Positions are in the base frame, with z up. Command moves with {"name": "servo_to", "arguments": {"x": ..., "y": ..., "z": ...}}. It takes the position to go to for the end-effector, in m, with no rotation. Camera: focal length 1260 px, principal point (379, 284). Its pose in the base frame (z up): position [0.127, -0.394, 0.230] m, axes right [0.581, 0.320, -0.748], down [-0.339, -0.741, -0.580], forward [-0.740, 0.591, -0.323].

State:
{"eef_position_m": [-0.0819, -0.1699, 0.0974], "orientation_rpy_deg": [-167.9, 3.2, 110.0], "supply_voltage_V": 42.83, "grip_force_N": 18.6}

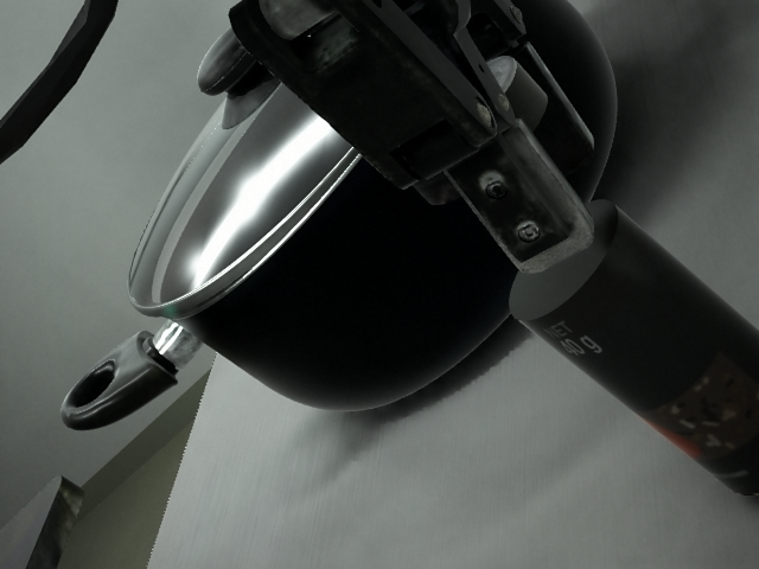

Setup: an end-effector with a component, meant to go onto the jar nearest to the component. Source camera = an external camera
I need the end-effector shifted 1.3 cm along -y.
{"name": "servo_to", "arguments": {"x": -0.0819, "y": -0.1829, "z": 0.0974}}
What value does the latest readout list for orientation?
[-167.9, 3.2, 110.0]
